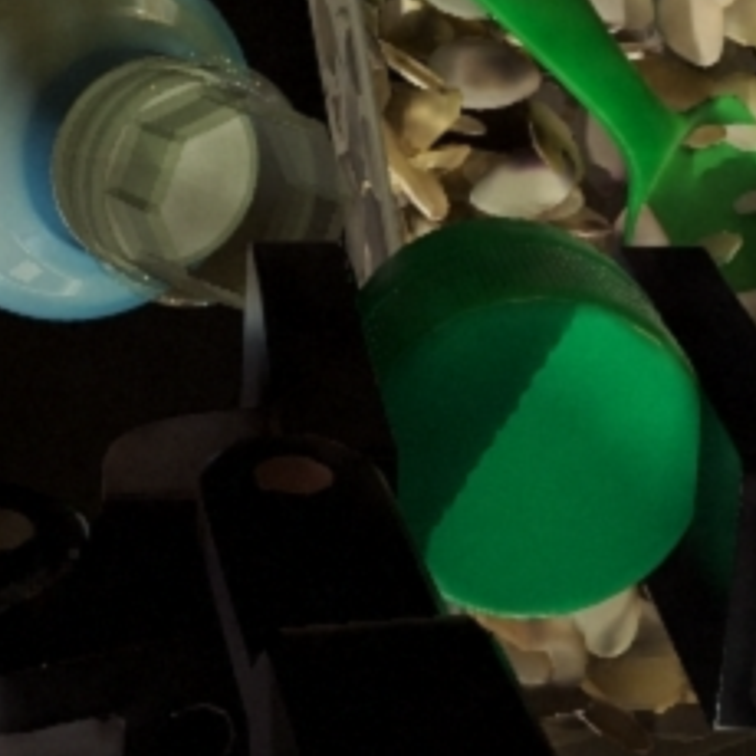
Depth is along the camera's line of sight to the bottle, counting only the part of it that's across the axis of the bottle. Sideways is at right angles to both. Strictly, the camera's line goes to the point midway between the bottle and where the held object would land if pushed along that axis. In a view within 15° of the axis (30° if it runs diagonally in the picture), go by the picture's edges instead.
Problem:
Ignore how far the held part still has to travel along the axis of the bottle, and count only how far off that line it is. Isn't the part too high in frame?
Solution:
No
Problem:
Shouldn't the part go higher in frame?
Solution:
Yes
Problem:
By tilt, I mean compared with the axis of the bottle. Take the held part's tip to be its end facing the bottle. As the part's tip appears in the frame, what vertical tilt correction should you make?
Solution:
Tip tilted down
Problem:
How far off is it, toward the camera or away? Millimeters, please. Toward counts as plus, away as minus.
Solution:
-9.3 mm
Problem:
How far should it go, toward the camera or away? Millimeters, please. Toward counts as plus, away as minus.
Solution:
+9.3 mm
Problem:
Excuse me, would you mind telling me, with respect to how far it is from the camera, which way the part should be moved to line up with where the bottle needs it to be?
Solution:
Nearer the camera
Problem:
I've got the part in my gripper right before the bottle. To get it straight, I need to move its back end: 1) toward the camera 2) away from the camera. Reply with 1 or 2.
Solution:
2
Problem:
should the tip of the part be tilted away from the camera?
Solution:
no
